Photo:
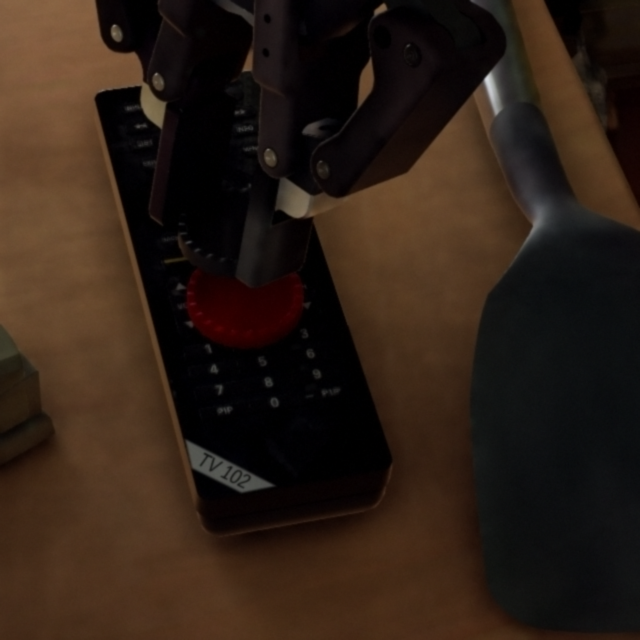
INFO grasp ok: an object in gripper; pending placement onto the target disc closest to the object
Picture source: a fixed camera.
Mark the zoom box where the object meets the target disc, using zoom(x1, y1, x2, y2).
zoom(130, 140, 360, 370)
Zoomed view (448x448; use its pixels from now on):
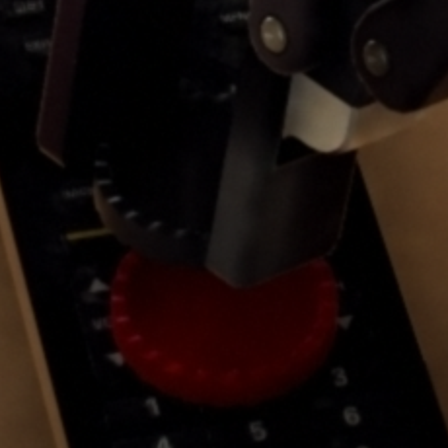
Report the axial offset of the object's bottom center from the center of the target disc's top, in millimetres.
11 mm
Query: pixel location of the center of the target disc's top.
(224, 294)
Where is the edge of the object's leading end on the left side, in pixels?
(94, 194)
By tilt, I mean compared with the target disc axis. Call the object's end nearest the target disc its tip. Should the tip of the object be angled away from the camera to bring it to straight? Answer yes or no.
yes
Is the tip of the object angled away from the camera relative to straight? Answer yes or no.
no
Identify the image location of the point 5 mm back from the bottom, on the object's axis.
(208, 170)
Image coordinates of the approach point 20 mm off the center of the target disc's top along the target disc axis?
(227, 202)
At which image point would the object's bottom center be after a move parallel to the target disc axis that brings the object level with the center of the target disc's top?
(207, 249)
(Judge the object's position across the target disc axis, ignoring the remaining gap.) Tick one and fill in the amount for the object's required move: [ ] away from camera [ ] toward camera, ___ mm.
Toward camera, 9 mm
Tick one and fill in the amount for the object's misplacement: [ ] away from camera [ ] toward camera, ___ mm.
Away from camera, 9 mm
